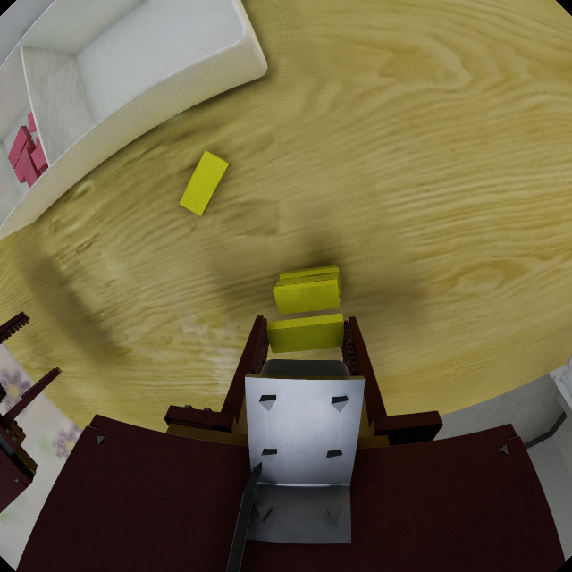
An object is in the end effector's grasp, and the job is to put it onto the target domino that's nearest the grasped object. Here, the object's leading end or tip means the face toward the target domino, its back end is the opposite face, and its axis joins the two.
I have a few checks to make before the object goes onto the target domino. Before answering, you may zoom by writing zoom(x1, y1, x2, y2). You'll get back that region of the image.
zoom(260, 270, 370, 380)
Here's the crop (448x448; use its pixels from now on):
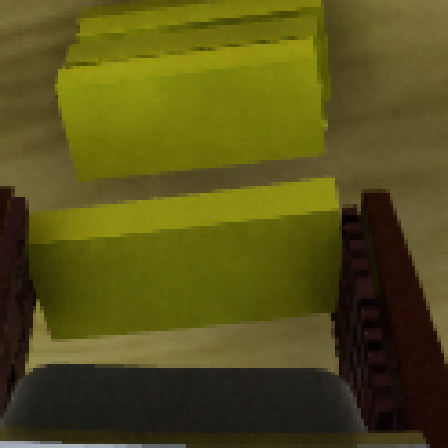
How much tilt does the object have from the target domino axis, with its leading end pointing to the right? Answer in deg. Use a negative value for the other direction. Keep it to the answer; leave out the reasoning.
0
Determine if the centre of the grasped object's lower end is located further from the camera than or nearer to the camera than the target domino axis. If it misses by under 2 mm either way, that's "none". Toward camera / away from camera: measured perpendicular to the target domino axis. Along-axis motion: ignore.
none
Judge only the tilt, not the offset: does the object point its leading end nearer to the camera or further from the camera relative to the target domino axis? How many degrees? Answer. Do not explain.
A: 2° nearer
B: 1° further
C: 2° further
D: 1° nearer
A
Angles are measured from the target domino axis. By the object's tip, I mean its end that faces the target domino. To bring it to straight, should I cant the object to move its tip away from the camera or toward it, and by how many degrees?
Tip away from the camera, 2°
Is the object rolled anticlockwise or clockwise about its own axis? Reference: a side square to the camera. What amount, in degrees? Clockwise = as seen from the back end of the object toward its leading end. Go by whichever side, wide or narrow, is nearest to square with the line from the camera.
anticlockwise, 10°
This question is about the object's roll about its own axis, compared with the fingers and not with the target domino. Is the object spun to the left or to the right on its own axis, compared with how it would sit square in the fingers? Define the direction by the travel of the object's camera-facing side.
left
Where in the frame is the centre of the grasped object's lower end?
[188, 247]
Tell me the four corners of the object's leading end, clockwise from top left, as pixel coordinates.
[25, 212], [334, 175], [343, 277], [56, 308]
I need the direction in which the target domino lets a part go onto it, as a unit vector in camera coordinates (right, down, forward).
[0.08, -0.50, 0.87]
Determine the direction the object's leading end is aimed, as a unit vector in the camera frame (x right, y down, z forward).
[0.07, -0.53, 0.85]
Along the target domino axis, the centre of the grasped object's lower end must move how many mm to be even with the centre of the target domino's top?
33.7 mm
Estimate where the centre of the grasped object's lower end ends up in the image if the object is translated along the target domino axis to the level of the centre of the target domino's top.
[191, 124]
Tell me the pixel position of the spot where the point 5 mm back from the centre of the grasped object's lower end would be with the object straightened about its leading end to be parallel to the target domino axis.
[187, 268]
